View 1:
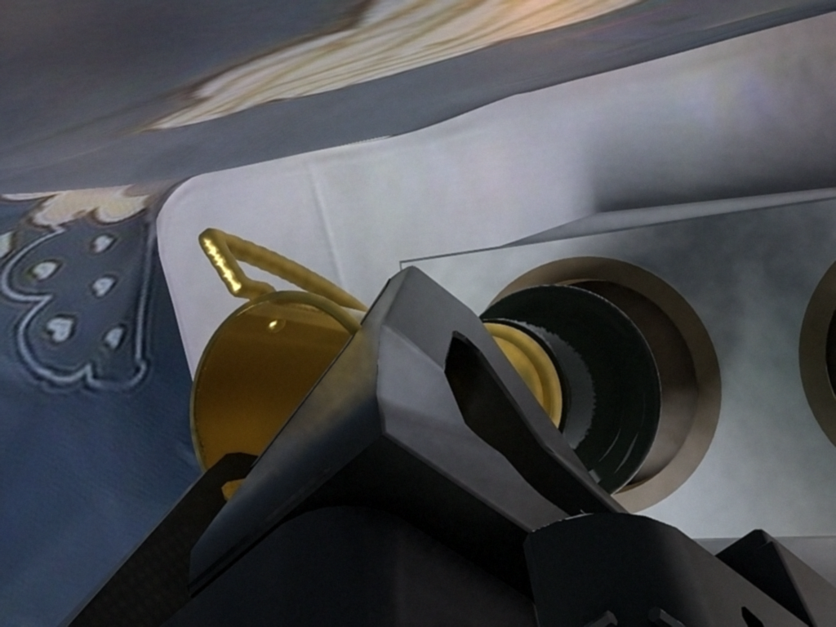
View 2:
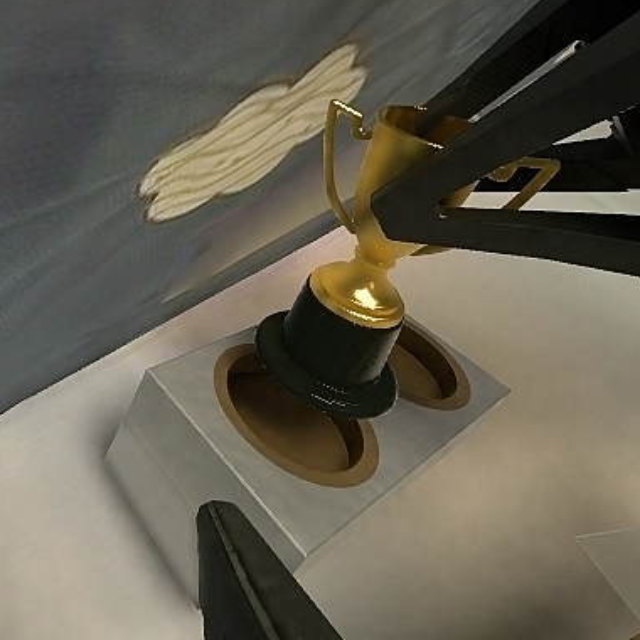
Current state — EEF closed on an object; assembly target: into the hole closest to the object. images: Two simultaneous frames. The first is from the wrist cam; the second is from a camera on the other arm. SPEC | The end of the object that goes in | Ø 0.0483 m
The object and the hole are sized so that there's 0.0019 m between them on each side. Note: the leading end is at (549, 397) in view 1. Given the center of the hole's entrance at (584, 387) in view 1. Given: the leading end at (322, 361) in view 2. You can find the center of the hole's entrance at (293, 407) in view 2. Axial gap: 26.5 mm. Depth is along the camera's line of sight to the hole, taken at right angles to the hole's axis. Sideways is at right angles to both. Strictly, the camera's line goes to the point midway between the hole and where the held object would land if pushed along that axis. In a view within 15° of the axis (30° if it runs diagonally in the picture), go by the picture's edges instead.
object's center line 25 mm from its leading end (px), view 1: (502, 399)
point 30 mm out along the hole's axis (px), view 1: (551, 397)
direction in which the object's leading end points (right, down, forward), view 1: [0.48, 0.05, 0.87]
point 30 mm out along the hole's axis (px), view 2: (328, 353)
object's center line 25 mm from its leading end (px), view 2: (347, 310)
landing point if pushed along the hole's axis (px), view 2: (291, 408)
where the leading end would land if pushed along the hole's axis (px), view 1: (579, 388)
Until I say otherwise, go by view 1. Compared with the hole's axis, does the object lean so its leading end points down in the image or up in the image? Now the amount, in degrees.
3° down
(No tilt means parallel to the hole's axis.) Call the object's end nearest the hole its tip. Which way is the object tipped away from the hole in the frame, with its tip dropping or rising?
dropping
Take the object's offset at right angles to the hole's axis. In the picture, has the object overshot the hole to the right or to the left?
It has overshot to the left.
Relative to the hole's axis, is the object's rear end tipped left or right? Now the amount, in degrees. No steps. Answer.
6° left
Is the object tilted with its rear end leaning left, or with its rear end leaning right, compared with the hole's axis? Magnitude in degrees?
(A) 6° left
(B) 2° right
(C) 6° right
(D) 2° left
A
